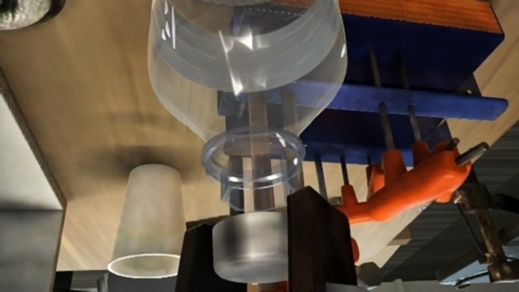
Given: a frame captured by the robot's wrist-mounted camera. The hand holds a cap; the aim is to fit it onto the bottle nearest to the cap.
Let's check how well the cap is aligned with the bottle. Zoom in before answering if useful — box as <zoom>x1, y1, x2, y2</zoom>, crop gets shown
<zoom>200, 132, 360, 292</zoom>
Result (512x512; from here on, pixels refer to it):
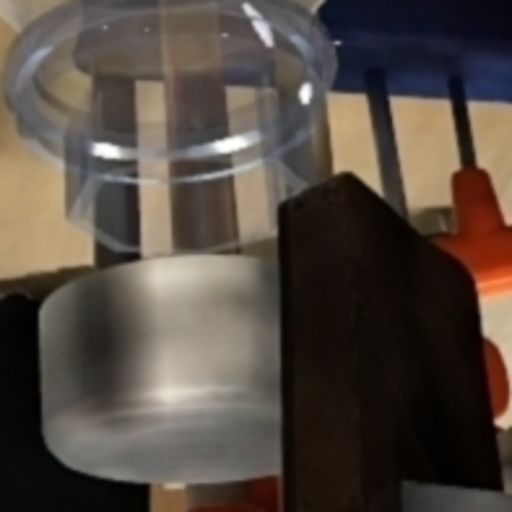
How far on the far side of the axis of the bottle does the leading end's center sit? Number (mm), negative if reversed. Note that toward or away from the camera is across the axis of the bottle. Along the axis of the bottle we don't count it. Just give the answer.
+4.0
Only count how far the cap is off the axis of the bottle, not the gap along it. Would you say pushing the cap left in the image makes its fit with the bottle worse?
Yes
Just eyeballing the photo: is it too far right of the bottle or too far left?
It's too far left.
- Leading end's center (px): [193, 314]
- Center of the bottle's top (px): [193, 207]
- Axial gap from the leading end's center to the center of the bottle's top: 8.1 mm
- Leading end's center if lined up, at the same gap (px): [199, 296]
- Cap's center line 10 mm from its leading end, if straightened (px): [202, 430]
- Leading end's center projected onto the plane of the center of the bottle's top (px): [187, 227]
